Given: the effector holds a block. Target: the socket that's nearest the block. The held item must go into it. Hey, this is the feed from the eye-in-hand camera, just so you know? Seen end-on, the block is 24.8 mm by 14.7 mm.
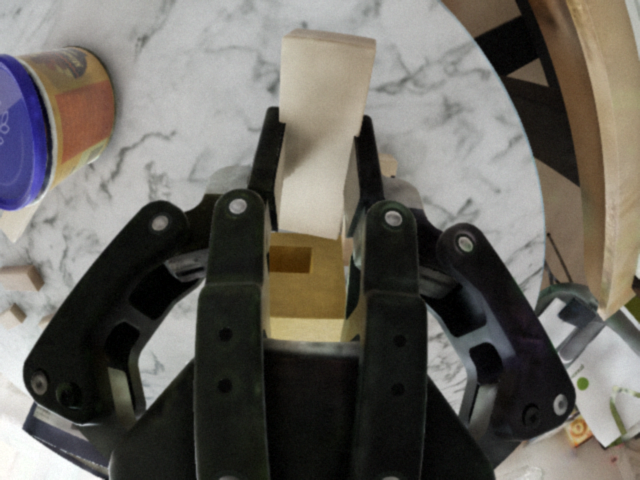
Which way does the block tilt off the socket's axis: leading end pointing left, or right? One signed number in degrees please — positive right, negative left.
0

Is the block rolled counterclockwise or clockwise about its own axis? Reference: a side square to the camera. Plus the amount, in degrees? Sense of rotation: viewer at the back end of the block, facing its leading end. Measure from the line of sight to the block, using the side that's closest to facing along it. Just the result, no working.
clockwise, 7 deg

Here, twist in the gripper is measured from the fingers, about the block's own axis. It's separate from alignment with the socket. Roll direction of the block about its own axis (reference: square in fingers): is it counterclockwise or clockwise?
clockwise

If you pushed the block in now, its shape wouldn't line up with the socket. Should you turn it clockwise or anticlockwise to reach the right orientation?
Turn it anticlockwise.

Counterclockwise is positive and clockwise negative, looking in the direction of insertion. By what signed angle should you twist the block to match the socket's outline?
+11°

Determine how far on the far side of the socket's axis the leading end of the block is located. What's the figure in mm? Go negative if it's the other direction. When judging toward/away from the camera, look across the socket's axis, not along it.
1.1

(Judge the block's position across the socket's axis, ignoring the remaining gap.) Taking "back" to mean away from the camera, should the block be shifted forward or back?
forward

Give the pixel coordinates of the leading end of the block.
[310, 222]

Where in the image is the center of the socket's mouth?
[285, 258]

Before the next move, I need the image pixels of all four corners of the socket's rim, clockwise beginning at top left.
[260, 245], [312, 247], [312, 273], [257, 271]

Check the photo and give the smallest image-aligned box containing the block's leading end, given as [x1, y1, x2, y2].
[277, 205, 341, 240]

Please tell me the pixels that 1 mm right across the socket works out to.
2.1

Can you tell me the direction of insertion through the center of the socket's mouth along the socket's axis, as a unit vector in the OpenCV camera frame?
[-0.09, 0.64, 0.77]

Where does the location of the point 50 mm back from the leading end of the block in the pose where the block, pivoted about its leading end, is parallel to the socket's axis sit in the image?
[321, 114]

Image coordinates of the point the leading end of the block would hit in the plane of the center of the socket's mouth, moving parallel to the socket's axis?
[307, 258]
